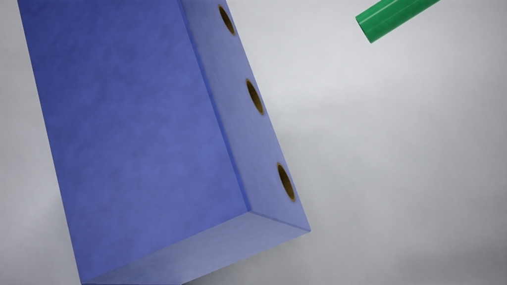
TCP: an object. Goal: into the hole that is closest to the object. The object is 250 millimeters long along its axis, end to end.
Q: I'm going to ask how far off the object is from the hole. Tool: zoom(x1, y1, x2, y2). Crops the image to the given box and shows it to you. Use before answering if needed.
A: zoom(190, 0, 470, 280)
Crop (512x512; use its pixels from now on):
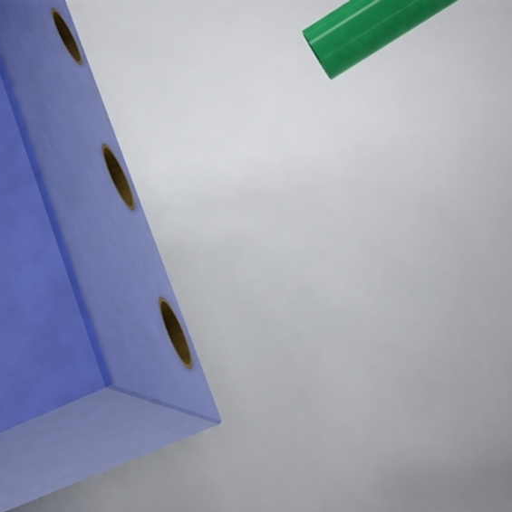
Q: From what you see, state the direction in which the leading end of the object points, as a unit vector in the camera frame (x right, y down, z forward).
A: [-0.84, 0.50, 0.21]
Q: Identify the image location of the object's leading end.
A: [316, 55]
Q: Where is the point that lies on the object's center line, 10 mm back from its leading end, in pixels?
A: [376, 18]
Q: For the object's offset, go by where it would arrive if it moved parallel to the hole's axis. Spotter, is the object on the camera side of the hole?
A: Yes
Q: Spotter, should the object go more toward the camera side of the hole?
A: No
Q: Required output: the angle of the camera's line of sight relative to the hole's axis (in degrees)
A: 78
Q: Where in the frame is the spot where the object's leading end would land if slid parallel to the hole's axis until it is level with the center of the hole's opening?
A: [106, 157]
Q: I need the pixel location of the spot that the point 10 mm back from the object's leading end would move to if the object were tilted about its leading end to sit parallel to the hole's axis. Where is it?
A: [380, 24]
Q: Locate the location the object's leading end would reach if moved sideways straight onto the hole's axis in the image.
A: [326, 77]
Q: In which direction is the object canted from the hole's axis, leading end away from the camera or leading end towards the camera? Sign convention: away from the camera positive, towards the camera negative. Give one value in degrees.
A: -2
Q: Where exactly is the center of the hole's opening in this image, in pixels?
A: [118, 176]
